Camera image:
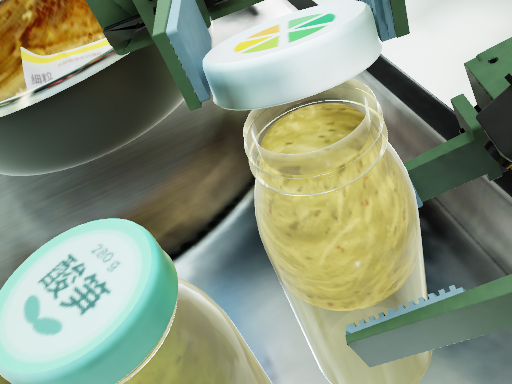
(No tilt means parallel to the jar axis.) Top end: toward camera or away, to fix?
toward
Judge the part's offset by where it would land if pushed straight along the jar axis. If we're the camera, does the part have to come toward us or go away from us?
away from us
